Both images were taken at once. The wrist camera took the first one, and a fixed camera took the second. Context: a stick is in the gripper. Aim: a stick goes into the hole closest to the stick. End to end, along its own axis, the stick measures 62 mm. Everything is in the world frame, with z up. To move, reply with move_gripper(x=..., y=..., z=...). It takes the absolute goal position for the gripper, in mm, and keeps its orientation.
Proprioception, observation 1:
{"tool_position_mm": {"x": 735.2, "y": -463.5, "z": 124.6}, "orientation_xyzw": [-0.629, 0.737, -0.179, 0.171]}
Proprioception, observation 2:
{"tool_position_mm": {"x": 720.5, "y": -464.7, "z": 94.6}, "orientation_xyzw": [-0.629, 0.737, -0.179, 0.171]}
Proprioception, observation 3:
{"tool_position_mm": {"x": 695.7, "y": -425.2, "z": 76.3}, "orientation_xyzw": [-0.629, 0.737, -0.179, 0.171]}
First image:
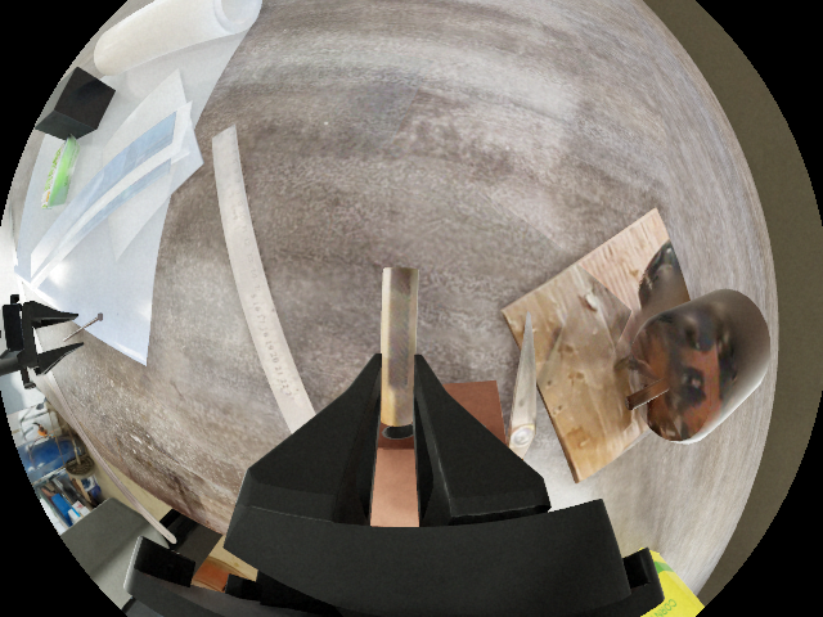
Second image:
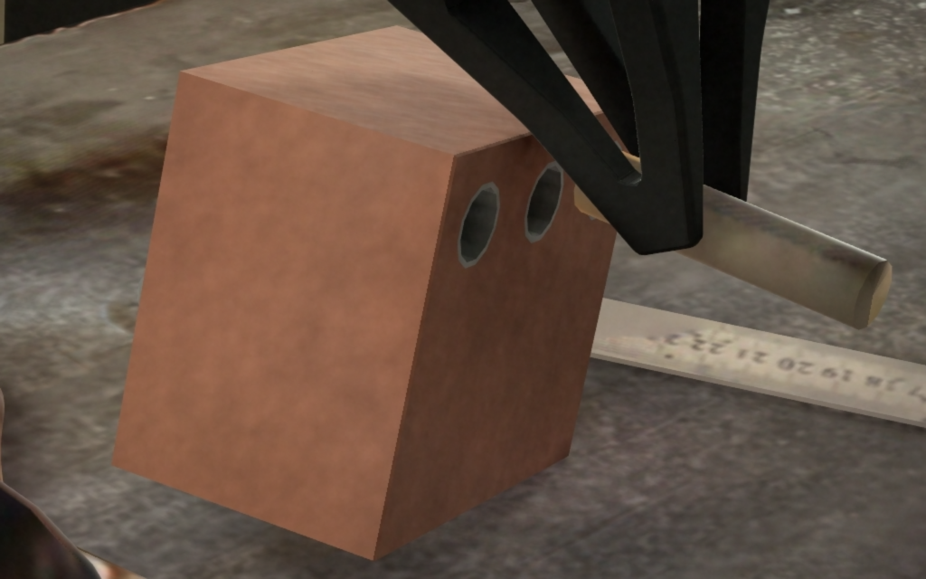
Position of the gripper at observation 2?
{"x": 720.5, "y": -464.7, "z": 94.6}
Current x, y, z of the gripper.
{"x": 695.7, "y": -425.2, "z": 76.3}
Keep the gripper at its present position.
move_gripper(x=695.7, y=-425.2, z=76.3)
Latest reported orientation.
[-0.629, 0.737, -0.179, 0.171]
